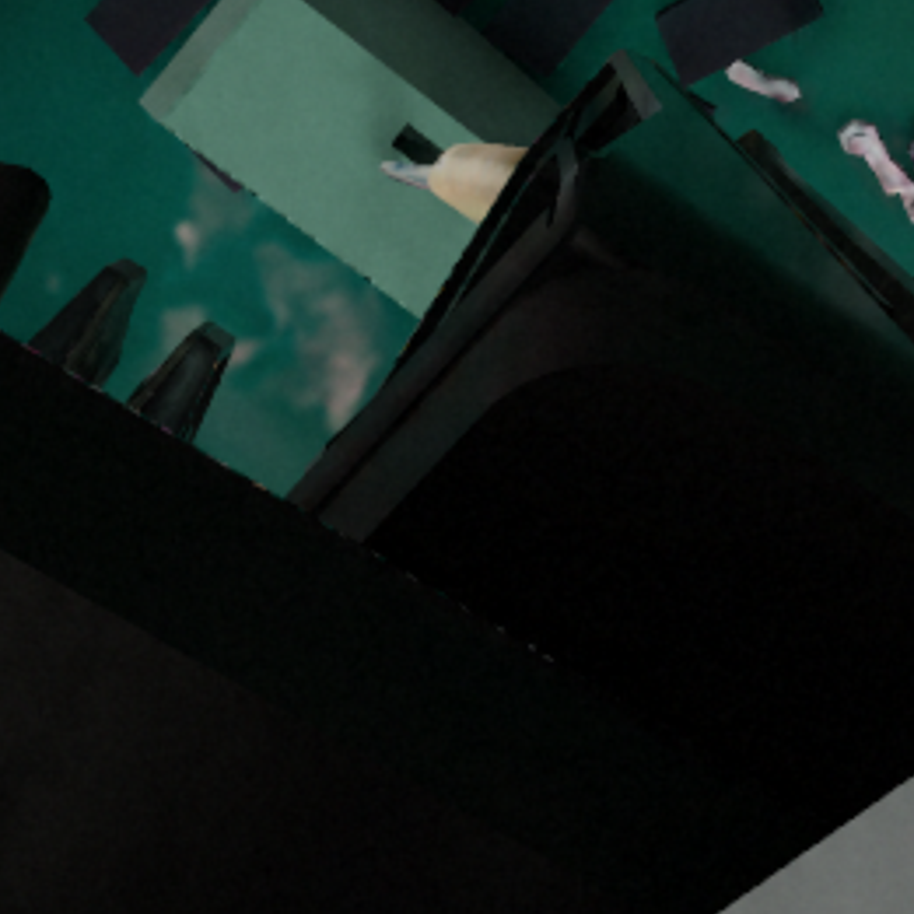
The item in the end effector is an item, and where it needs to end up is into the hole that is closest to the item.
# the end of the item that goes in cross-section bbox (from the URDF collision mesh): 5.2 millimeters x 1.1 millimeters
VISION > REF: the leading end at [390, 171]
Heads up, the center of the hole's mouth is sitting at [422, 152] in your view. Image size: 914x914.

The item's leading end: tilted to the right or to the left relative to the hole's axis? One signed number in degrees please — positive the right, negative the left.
-2
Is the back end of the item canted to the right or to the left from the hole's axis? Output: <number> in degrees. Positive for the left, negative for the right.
-2
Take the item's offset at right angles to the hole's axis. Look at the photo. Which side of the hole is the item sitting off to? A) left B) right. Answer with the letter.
A
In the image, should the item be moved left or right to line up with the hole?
Right
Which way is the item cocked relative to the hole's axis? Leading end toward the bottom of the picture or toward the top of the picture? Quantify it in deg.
3° down
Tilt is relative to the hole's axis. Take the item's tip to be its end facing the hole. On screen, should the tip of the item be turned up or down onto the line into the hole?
up
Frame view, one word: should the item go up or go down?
up
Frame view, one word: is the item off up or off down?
down
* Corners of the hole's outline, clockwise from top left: [407, 122], [454, 159], [438, 181], [390, 144]
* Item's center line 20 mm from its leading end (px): [432, 179]
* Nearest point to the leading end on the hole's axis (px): [425, 153]
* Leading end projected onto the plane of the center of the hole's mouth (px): [388, 170]
